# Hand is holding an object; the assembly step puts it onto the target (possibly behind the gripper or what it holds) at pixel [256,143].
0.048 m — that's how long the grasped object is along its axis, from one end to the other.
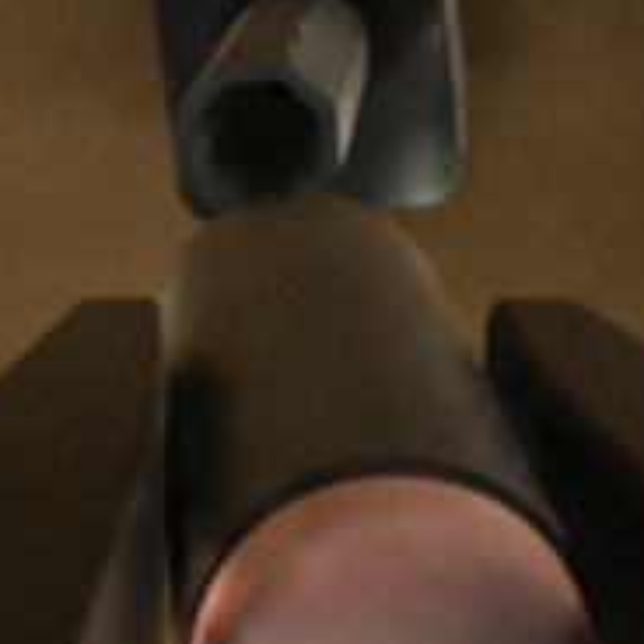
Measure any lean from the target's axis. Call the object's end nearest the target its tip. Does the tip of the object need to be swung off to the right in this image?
Yes.

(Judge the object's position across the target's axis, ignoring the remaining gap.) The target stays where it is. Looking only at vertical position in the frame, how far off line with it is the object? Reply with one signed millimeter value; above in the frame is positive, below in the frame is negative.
-3.0 mm

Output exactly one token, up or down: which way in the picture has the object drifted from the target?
down

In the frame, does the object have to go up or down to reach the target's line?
It has to go up in the frame.

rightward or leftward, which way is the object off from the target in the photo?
rightward

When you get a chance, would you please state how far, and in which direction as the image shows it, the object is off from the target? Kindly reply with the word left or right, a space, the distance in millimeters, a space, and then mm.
right 6.1 mm

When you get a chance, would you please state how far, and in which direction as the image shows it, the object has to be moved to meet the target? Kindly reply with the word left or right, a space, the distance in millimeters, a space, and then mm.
left 6.1 mm
